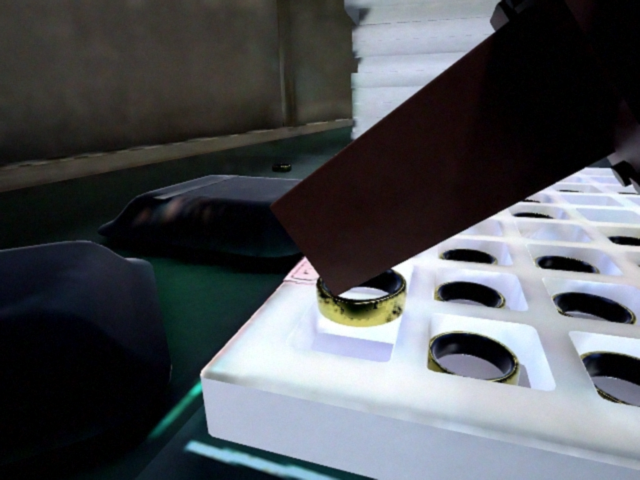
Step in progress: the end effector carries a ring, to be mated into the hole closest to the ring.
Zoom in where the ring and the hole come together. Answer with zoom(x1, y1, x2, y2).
zoom(230, 200, 470, 440)
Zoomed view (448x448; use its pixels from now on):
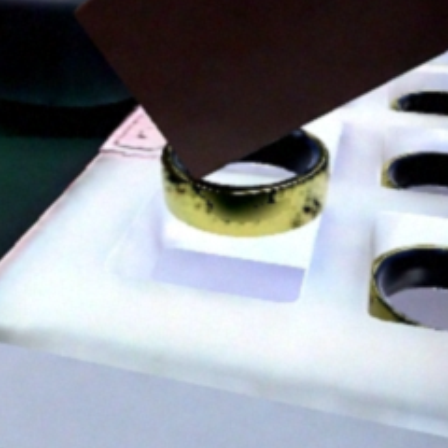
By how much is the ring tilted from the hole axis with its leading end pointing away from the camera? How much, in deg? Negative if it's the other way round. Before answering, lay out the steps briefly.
If it were straight, the ring would be seen about 62° from end-on
It's seen about 61° from end-on
Its upper end leans 62 - 61 = 1° toward the camera, so its leading end points away from the camera
=> 1
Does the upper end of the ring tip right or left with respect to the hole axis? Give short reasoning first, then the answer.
Leading end at [244, 195]
10 mm back along its center line: [243, 131]
If it were straight, that would be at [245, 131]
The difference has a component of 2.0 px left
At about 7.28 px/mm, that's 2.0 / 7.28 = 0.3 mm
Its upper end leans asin(0.3 / 10) = 2° that way, so its leading end points right
=> Left
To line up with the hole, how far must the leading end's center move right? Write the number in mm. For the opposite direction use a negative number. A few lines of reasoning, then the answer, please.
Leading end at [244, 195], hole at [219, 234]
Gap along the axis ≈ 8.2 mm
Pushed straight in, it lands at [244, 245]
Its miss has a component of 24.6 px right
Scale that way ≈ 6.77 px/mm
Offset = 24.6 / 6.77 = 3.6 mm
=> -3.6
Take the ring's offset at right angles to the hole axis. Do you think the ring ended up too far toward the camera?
Yes
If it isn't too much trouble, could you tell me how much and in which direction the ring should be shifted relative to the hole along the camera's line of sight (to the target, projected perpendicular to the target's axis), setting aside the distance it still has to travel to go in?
2.8 mm away from the camera
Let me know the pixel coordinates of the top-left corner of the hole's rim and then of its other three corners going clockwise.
[161, 182], [322, 203], [297, 304], [100, 270]
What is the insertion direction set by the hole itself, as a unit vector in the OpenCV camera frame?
[0.02, 0.94, 0.33]
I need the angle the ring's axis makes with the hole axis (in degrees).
2
